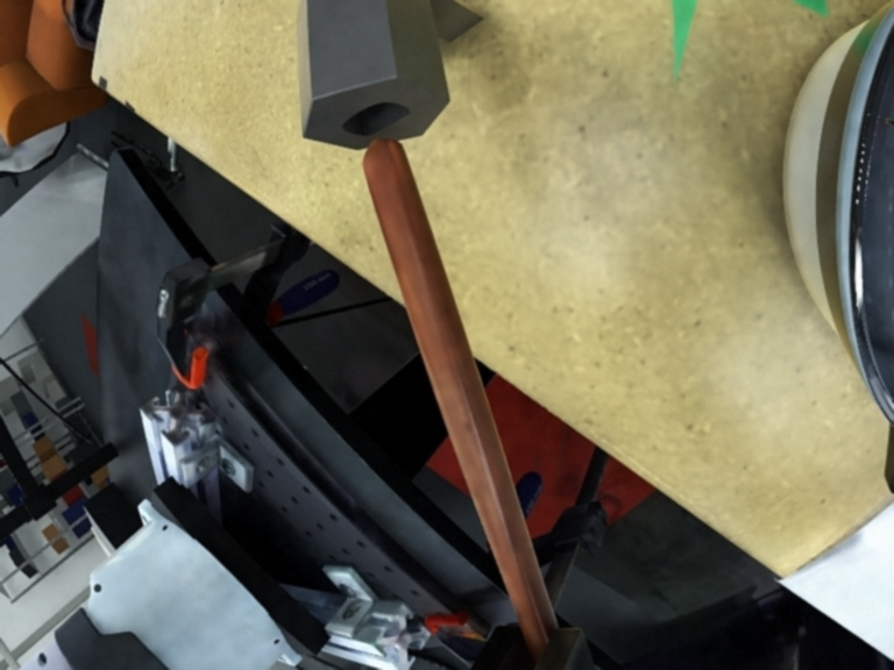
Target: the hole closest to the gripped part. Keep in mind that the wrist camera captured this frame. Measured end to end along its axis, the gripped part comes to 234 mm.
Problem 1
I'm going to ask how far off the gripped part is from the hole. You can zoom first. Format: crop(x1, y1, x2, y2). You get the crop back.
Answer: crop(280, 20, 530, 270)
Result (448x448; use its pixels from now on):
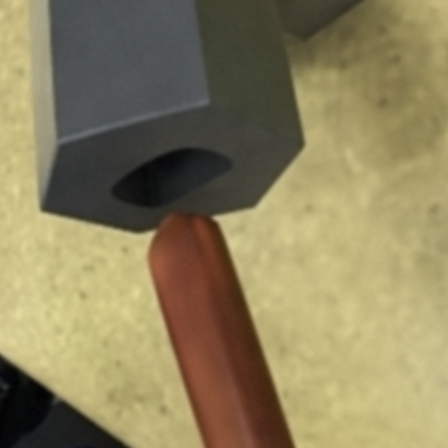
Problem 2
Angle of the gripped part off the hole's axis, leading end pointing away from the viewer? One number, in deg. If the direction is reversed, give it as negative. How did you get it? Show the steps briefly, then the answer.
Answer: If it were straight, the gripped part would be seen about 65° from end-on
It's seen about 62° from end-on
Its rear end leans 65 - 62 = 3° toward the viewer, so its leading end points away from the viewer
=> 3
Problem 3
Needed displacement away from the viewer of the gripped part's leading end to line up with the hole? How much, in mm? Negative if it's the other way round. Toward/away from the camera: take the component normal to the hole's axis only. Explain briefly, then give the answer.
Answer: Leading end at (173, 216), hole at (167, 178)
Gap along the axis ≈ 5.9 mm
Pushed straight in, it lands at (168, 178)
Its miss has a component of 0.3 px away from the viewer
Scale that way ≈ 3.31 px/mm
Offset = 0.3 / 3.31 = 0.1 mm
=> -0.1
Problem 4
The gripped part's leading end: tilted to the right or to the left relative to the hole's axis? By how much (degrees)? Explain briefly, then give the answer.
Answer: Leading end at (173, 216)
20 mm back along its center line: (216, 348)
If it were straight, that would be at (193, 356)
The difference has a component of 23.8 px to the right
At about 7.92 px/mm, that's 23.8 / 7.92 = 3.0 mm
Its rear end leans asin(3.0 / 20) = 9° that way, so its leading end points to the left
=> left, 9°
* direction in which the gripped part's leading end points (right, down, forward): [-0.31, -0.95, 0.02]
